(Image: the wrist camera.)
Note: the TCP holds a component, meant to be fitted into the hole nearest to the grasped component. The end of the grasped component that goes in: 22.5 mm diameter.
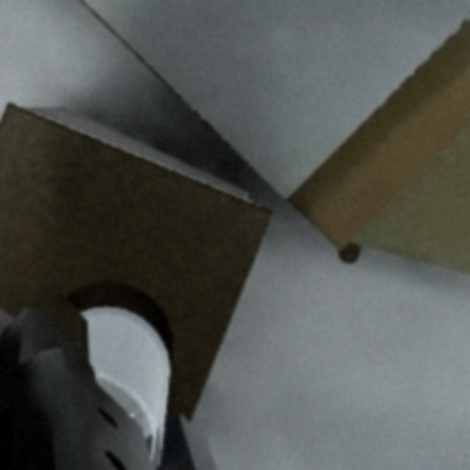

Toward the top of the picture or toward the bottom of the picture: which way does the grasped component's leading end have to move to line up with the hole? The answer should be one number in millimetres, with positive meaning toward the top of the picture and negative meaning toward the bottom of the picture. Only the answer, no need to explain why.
-0.3

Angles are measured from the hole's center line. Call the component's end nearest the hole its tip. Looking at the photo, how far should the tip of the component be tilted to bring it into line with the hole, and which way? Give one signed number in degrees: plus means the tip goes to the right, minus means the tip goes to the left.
-7°

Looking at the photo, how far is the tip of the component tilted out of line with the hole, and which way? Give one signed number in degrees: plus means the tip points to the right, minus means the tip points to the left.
7°

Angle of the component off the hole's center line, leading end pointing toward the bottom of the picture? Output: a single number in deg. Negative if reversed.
-7

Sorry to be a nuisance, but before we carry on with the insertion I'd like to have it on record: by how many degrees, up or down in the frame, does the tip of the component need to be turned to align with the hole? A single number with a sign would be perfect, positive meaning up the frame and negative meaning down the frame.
-7°

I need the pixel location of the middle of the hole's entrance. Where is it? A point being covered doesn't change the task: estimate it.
[108, 347]

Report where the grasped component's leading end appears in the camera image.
[108, 365]

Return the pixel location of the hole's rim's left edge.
[42, 348]

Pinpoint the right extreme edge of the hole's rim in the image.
[173, 347]

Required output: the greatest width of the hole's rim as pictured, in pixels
133

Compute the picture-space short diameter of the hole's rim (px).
130

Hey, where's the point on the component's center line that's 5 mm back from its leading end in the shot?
[105, 376]

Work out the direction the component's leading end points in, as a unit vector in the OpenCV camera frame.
[0.12, -0.05, 0.99]

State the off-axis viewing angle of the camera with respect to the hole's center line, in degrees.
13

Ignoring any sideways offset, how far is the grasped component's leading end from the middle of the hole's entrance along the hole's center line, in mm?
Unclear when looking along the axis: roughly 11 to 31 mm. A side view would help.

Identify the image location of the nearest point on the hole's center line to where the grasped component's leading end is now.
[108, 367]

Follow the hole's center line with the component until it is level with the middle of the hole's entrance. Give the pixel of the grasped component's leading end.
[108, 346]
